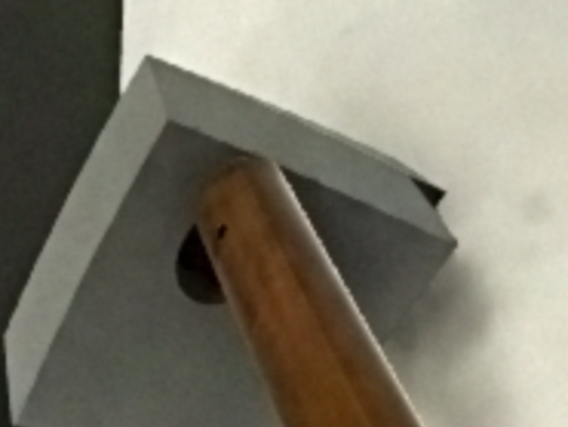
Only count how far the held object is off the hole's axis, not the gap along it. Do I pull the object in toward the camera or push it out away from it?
Push it out away from the camera, 10.6 mm.

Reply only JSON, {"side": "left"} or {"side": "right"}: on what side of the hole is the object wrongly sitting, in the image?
{"side": "right"}
